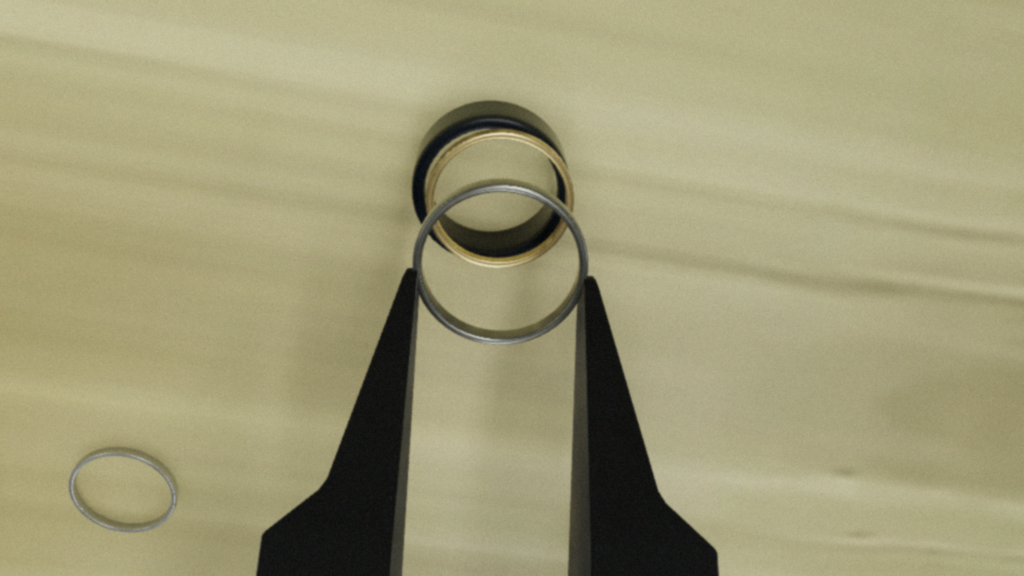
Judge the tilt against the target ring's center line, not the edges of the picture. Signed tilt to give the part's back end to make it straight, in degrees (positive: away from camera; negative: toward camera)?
+5°
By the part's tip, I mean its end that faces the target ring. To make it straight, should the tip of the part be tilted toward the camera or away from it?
The tip should be tilted 5° toward the camera.
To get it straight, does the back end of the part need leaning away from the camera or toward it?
Away from the camera
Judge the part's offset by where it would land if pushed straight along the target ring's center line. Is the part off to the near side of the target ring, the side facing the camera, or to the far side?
near
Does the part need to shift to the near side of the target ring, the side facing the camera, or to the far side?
far
